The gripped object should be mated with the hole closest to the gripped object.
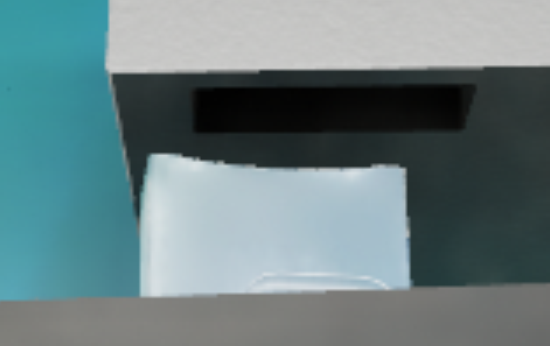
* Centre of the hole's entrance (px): (328, 110)
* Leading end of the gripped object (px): (270, 178)
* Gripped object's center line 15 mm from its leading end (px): (272, 278)
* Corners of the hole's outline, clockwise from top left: (189, 88), (477, 84), (463, 131), (193, 133)
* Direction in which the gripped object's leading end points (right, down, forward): [0.04, -0.93, 0.36]
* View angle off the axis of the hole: 64°
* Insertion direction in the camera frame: [0.06, -0.97, 0.23]
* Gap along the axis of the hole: 11.1 mm
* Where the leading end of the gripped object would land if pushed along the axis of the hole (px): (272, 102)
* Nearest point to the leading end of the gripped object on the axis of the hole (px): (327, 185)
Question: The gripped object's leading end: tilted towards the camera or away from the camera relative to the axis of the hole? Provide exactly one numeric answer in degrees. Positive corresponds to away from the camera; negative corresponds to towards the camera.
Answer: 8
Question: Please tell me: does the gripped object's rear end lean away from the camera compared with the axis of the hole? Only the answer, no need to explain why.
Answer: No
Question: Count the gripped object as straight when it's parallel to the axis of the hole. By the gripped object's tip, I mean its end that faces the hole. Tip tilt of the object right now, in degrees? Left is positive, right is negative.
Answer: +2°
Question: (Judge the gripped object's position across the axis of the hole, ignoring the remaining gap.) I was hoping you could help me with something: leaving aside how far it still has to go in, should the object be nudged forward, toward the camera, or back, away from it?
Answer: back
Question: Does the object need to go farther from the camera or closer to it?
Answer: Farther from the camera, by 2.6 mm.
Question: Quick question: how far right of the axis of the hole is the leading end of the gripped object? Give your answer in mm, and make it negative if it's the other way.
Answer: -7.6
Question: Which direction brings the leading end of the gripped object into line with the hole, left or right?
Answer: Right
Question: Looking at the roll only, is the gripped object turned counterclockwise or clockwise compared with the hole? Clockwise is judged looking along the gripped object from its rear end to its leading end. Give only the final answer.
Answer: Clockwise
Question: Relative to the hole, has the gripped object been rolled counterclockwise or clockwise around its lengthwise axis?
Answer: Clockwise
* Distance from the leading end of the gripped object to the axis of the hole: 8.0 mm
